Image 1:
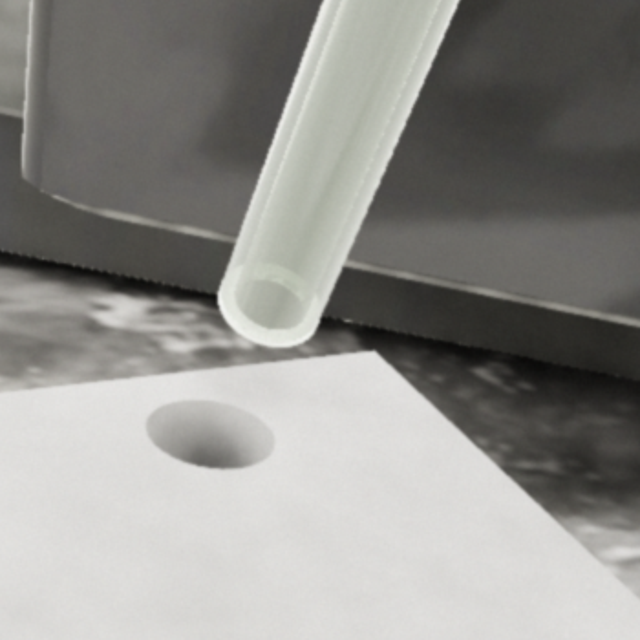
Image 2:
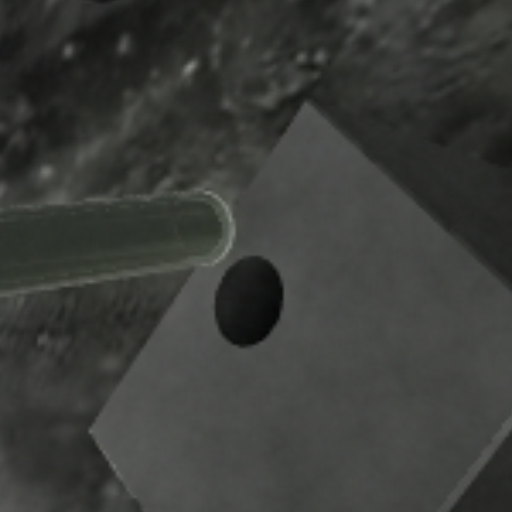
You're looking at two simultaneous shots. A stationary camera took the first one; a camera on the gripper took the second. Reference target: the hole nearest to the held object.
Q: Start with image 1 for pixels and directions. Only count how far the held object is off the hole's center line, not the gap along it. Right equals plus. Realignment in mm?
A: -3.2 mm

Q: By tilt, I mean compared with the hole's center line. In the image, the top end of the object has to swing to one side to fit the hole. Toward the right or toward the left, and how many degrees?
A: Toward the left, 8°

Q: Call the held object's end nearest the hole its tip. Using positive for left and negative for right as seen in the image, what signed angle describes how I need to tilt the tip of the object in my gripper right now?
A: -8°

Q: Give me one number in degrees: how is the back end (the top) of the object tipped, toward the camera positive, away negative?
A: +20°

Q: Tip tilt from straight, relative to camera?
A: 20° away from the camera.

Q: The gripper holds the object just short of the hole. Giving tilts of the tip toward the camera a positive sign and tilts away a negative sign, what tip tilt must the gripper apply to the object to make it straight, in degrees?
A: +20°

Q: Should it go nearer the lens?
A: Yes

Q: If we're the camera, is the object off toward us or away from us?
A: away from us

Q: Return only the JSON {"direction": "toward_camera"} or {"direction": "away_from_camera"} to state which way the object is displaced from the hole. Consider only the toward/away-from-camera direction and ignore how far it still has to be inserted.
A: {"direction": "away_from_camera"}
